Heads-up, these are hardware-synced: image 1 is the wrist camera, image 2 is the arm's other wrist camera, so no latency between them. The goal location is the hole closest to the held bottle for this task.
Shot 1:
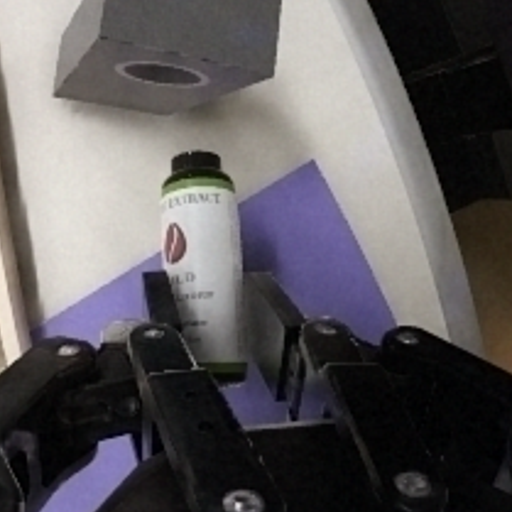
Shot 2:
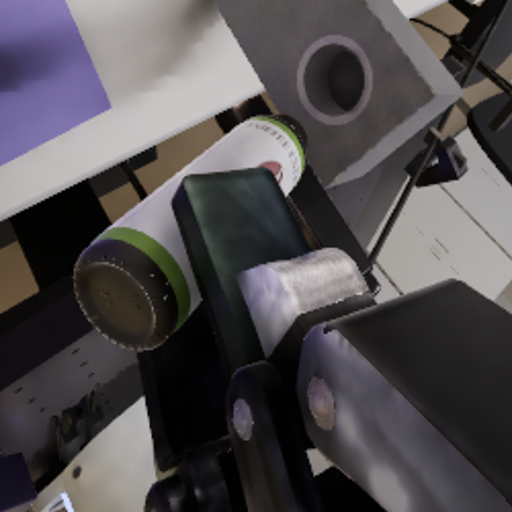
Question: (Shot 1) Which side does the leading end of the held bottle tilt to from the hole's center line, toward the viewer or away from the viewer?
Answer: Away
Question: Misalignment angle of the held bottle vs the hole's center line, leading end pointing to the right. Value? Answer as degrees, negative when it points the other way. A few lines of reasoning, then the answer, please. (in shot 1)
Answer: Leading end at (195, 161)
50 mm back along its center line: (205, 318)
If it were straight, that would be at (173, 316)
The difference has a component of 28.8 px to the right
At about 3.24 px/mm, that's 28.8 / 3.24 = 8.9 mm
Its tail end leans asin(8.9 / 50) = 10° that way, so its leading end points to the left
So: -10
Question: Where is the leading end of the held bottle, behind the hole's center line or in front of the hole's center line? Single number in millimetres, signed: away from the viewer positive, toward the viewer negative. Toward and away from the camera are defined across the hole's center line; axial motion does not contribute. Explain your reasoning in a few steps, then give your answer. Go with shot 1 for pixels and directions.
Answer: Shot 1: leading end at (195, 161), hole at (162, 74)
Shot 2: leading end at (284, 137), hole at (332, 79)
Let g be the gap along the axis, d the offset away from shot 1's camera, and s the offset to the right in shot 1
s ≈ 14.6 mm
In shot 1 it looks 25.6 mm out along the axis: 0.97 g + 0.24 d - 0.01 s = 25.6
In shot 2 it looks 15.3 mm out along the axis: 0.54 g + 0.7 d + 0.47 s = 15.3
Solving: g = 29.1 mm, d = -10.4 mm
So: -10.4
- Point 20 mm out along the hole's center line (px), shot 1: (154, 131)
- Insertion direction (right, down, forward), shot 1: [0.14, -0.98, -0.14]
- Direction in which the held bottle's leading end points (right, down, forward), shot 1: [-0.02, -0.98, 0.21]
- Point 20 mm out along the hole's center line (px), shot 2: (300, 79)
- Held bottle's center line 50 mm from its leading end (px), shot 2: (184, 237)
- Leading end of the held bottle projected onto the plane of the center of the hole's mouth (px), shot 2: (333, 129)
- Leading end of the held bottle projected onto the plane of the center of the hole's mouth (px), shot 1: (207, 73)
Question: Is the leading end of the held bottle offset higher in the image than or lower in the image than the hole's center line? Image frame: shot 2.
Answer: Lower
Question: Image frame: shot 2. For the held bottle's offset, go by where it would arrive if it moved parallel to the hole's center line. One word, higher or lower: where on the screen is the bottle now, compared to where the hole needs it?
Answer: lower
